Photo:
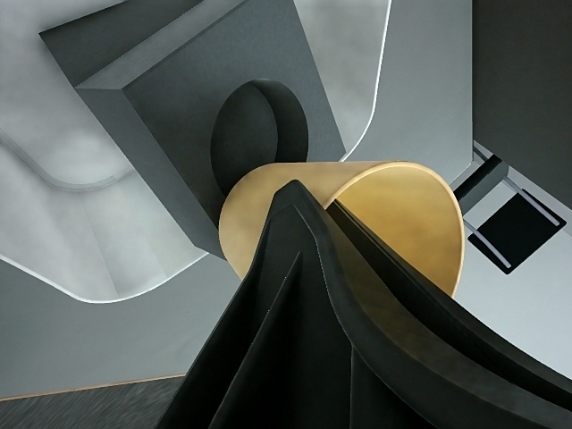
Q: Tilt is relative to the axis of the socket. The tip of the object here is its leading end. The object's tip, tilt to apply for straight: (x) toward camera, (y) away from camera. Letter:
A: x
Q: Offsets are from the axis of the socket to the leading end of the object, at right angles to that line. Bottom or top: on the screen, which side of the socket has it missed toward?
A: bottom
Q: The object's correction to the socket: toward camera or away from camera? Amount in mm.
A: Toward camera, 4.4 mm.
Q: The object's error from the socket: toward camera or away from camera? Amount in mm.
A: Away from camera, 4.4 mm.
